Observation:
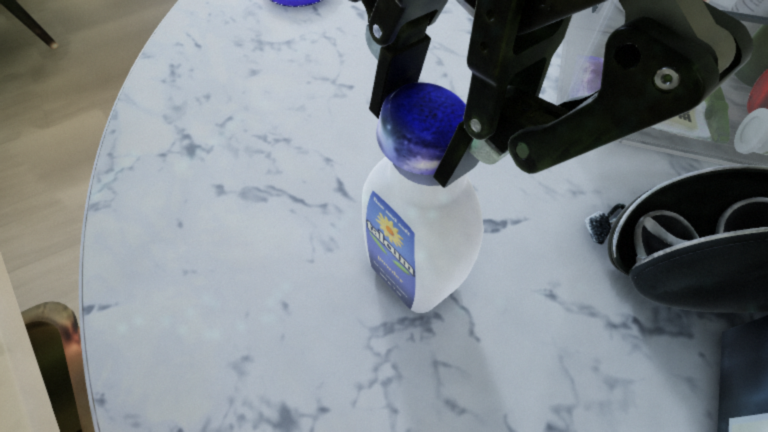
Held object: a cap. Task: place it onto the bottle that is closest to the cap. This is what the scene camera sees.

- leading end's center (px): (420, 138)
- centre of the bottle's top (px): (430, 152)
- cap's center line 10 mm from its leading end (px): (425, 123)
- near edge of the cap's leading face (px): (415, 174)
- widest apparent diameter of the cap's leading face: 90 px
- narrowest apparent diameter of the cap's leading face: 68 px
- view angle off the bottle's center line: 38°
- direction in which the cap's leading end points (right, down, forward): [-0.16, 0.47, 0.86]
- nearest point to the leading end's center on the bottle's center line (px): (431, 146)
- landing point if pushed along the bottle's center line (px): (419, 144)
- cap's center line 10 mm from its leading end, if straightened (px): (422, 123)

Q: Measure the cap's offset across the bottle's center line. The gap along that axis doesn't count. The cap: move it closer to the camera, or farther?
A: Closer

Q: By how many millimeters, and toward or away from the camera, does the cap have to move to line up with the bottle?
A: 4 mm toward the camera.

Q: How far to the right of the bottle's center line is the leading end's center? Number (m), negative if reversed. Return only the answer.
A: -0.005

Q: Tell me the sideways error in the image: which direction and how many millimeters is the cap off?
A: Left, 5 mm
